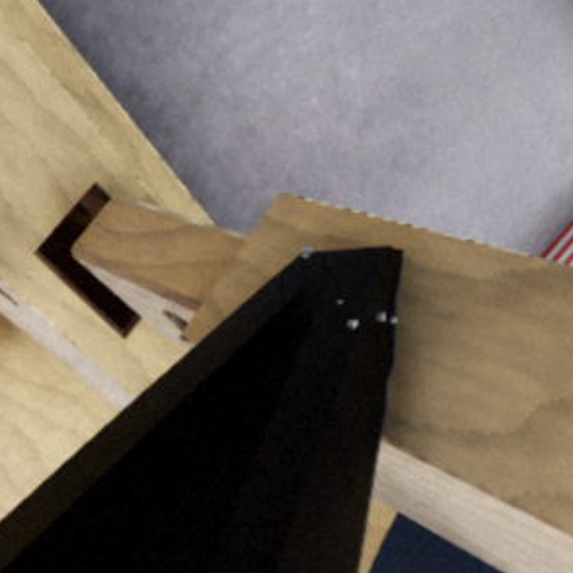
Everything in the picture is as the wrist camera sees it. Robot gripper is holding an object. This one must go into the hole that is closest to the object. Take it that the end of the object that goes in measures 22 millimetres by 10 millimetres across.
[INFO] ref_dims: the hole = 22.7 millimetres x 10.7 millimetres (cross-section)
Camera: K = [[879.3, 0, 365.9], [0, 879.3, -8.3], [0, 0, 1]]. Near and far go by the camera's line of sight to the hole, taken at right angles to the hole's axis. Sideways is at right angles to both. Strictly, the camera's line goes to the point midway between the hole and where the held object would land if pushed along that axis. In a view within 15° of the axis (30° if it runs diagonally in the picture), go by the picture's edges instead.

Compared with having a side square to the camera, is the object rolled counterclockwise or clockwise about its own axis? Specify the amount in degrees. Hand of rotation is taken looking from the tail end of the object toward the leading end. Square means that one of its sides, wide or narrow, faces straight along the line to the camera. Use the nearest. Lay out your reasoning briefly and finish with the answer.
Across its leading end, its midline runs from (116, 296) to (161, 236)
Square to the camera, that would run from (123, 300) to (155, 231)
So it's rolled about 15° clockwise
So: 15° clockwise

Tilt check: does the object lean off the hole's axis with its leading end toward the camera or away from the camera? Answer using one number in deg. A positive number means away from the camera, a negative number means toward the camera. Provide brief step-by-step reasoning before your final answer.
If it were straight, the object would be seen about 45° from end-on
It's seen about 34° from end-on
Its tail end leans 45 - 34 = 11° toward the camera, so its leading end points away from the camera
So: 11

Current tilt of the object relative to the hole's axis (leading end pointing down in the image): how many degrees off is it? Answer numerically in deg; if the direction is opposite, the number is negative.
3

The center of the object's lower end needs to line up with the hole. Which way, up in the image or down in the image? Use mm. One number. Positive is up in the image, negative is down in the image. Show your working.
Leading end at (139, 265), hole at (110, 263)
Gap along the axis ≈ 5.2 mm
Pushed straight in, it lands at (117, 253)
Its miss has a component of 12.4 px up in the image
Scale that way ≈ 7.45 px/mm
Offset = 12.4 / 7.45 = 1.7 mm
So: -1.7

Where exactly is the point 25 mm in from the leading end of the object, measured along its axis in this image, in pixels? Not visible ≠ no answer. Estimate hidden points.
(246, 310)

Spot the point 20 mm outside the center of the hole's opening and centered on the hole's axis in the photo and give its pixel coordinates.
(202, 315)

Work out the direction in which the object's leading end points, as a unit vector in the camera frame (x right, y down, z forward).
[-0.70, 0.00, 0.71]
